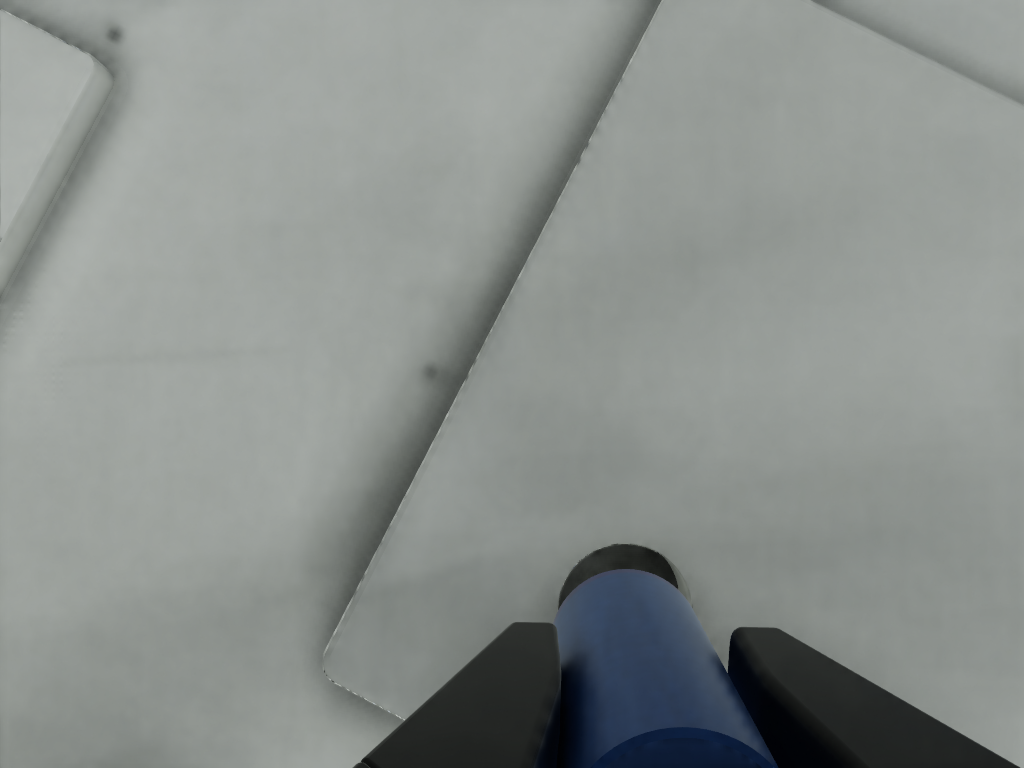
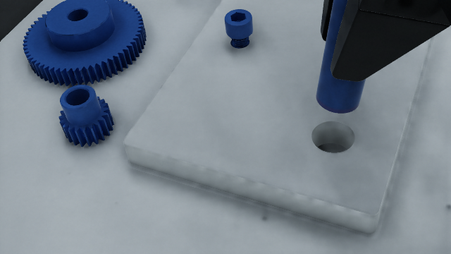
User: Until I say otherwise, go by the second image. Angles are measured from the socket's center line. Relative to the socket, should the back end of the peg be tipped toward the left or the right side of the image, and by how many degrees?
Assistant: Toward the left side, 6 degrees
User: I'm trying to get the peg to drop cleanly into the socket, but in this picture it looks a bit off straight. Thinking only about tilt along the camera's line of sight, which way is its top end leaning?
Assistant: Away from the camera
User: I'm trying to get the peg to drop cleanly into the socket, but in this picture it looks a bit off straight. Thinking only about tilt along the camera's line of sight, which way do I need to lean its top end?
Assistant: Toward the camera
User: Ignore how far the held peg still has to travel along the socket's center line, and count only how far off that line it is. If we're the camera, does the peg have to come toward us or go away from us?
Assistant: away from us
